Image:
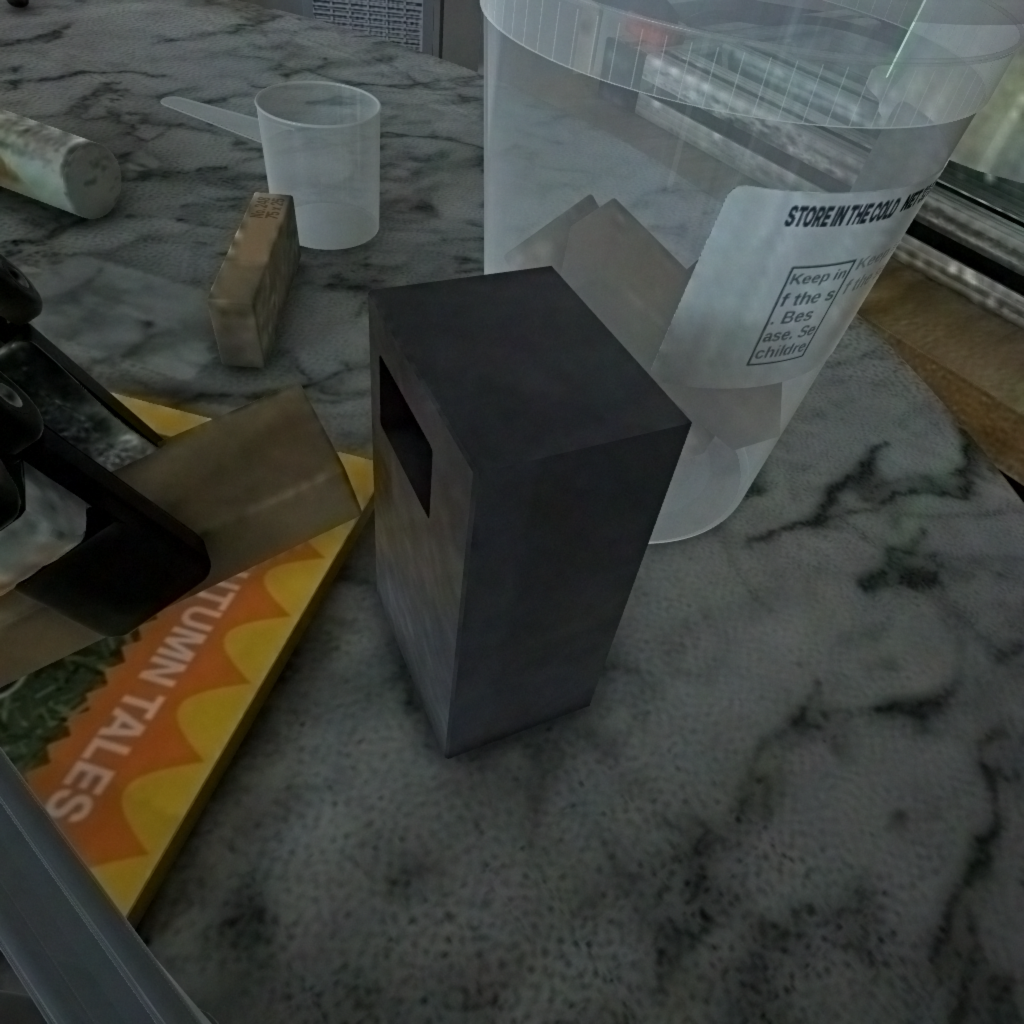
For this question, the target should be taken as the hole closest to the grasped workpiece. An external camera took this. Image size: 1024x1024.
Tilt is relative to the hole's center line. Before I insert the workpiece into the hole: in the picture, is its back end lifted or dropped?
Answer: Dropped
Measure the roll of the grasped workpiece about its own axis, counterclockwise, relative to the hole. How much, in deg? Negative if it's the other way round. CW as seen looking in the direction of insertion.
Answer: -4
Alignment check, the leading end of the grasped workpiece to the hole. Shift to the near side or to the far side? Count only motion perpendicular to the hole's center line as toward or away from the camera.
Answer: near side
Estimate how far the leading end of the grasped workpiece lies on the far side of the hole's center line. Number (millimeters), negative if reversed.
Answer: 20.6
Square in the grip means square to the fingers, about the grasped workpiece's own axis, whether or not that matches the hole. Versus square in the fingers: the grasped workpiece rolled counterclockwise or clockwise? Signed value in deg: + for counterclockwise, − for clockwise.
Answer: -8
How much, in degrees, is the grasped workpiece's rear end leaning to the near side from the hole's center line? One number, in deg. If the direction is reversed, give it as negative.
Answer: -7
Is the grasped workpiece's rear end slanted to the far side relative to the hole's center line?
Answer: yes
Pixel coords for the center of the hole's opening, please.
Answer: (403, 435)
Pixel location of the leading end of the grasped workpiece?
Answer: (331, 447)
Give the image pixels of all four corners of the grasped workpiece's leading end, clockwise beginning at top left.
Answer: (298, 379), (345, 467), (364, 516), (320, 431)
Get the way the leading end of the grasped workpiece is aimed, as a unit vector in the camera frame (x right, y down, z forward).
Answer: [0.88, -0.42, 0.22]
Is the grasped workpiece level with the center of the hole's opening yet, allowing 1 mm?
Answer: no
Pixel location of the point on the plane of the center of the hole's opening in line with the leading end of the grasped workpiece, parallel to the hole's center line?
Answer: (377, 438)
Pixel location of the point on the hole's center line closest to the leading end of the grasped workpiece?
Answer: (351, 446)
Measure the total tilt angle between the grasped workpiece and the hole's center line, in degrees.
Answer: 14°
